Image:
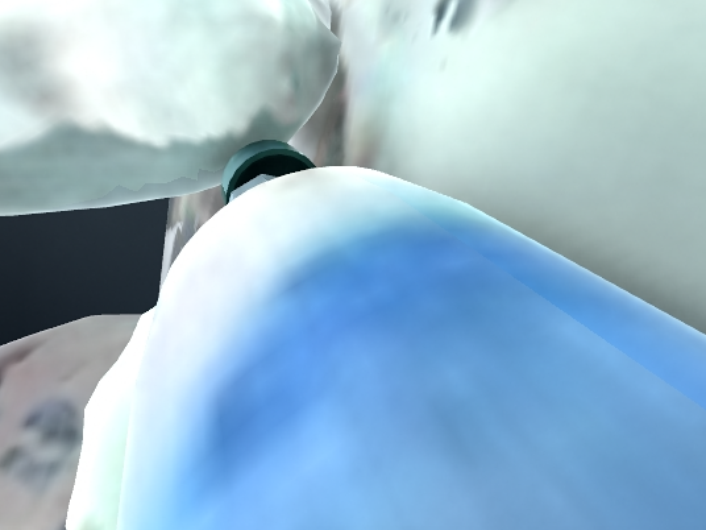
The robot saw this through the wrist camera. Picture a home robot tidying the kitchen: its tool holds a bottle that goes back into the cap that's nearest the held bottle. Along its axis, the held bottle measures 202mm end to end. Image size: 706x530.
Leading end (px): x=267, y=214
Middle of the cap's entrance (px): x=277, y=197
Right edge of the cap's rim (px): x=319, y=191
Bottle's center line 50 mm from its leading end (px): x=318, y=307
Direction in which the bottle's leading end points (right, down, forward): [-0.35, -0.40, 0.85]
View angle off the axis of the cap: 26°
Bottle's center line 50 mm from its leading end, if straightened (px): x=321, y=304
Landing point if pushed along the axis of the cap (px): x=265, y=211

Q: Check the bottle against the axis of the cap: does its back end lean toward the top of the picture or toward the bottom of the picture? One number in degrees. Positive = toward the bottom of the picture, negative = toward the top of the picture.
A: 1

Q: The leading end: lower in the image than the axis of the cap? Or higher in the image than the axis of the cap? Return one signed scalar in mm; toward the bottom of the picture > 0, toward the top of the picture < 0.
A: 4.2

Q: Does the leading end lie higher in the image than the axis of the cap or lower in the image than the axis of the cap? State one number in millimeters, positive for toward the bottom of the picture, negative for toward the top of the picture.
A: 4.2

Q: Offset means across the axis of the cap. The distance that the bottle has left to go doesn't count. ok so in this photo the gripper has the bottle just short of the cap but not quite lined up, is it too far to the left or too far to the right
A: too far to the left

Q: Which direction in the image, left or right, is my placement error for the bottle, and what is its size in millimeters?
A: Left, 4.4 mm

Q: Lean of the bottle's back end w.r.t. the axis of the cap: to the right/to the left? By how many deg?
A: Left, 1°
